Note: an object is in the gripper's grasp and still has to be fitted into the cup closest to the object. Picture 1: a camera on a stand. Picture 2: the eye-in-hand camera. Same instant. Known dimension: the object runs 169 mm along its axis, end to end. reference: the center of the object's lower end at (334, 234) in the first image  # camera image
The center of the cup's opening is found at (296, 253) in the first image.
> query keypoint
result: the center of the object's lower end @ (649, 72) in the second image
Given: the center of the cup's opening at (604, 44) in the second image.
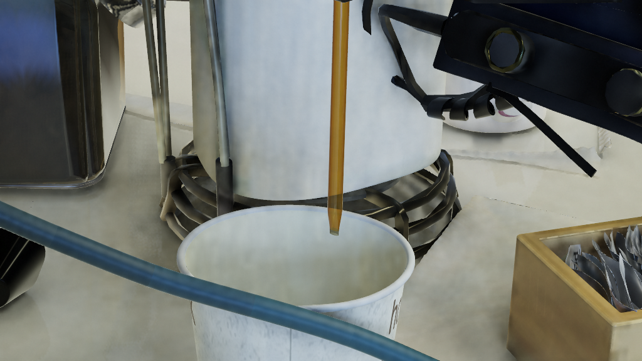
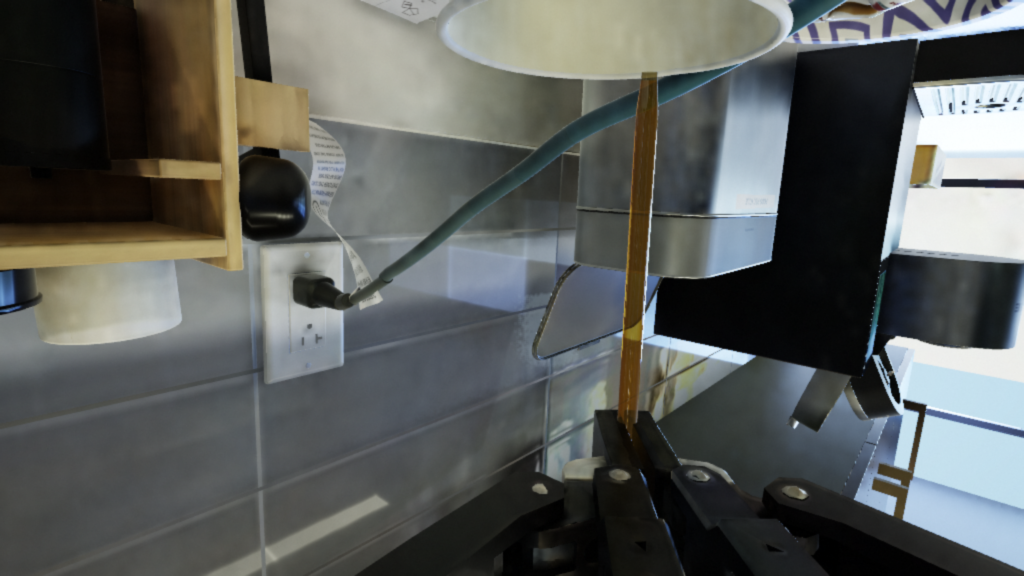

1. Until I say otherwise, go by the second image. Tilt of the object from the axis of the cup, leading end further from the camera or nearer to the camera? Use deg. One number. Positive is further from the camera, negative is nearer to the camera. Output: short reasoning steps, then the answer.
Leading end at (649, 72)
50 mm back along its center line: (636, 268)
If it were straight, that would be at (633, 268)
The difference has a component of 0.7 px further from the camera
At about 0.51 px/mm, that's 0.7 / 0.51 = 1.4 mm
Its tail end leans asin(1.4 / 50) = 2° that way, so its leading end points nearer to the camera
Answer: -2

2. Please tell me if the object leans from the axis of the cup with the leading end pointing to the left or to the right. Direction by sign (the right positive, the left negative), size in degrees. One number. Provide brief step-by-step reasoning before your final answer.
Leading end at (649, 72)
50 mm back along its center line: (636, 268)
If it were straight, that would be at (633, 268)
The difference has a component of 3.7 px to the right
At about 3.8 px/mm, that's 3.7 / 3.8 = 1.0 mm
Its tail end leans asin(1.0 / 50) = 1° that way, so its leading end points to the left
Answer: -1

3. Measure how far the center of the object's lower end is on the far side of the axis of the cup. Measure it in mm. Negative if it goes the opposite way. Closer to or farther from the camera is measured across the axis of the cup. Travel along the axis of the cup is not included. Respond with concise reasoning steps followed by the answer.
The second image: leading end at (649, 72), cup at (604, 44)
The first image: leading end at (334, 234), cup at (296, 253)
Let g be the gap along the axis, d the offset away from the second image's camera, and s the offset to the right in the second image
s ≈ 12.1 mm
In the second image it looks 6.4 mm out along the axis: 0.97 g + 0.25 d - 0.01 s = 6.4
In the first image it looks 7.4 mm out along the axis: 0.9 g - 0.37 d - 0.25 s = 7.4
Solving: g = 8.6 mm, d = -7.3 mm
Answer: -7.3
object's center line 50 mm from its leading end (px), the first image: (338, 110)
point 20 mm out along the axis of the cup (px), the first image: (296, 204)
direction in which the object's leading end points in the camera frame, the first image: [-0.02, 0.90, 0.43]
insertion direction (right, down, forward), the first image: [-0.02, 0.92, 0.40]
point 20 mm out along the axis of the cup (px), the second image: (599, 122)
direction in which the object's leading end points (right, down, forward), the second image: [0.02, -0.98, -0.20]
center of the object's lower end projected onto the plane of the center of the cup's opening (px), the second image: (652, 35)
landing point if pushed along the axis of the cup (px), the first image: (333, 254)
